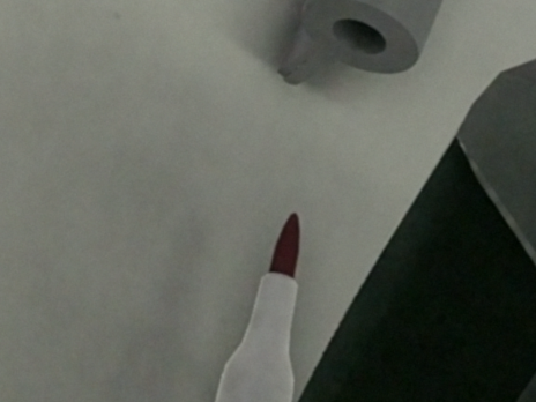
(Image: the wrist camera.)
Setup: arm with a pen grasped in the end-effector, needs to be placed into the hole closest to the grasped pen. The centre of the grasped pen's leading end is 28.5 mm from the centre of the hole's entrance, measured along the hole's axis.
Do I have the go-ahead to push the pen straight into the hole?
No. Tilt the pen's tail end 11° left, pivoting on its leading end. Move the pen 1.7 mm left. Then guide it straight in.
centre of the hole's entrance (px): (359, 36)
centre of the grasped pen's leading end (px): (295, 212)
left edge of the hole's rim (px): (332, 25)
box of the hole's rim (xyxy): [332, 18, 386, 54]
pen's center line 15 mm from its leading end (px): (270, 324)
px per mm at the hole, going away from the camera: 3.6
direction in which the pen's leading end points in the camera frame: [0.24, -0.85, 0.46]
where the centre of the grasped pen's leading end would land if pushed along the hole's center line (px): (370, 40)
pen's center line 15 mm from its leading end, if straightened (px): (249, 316)
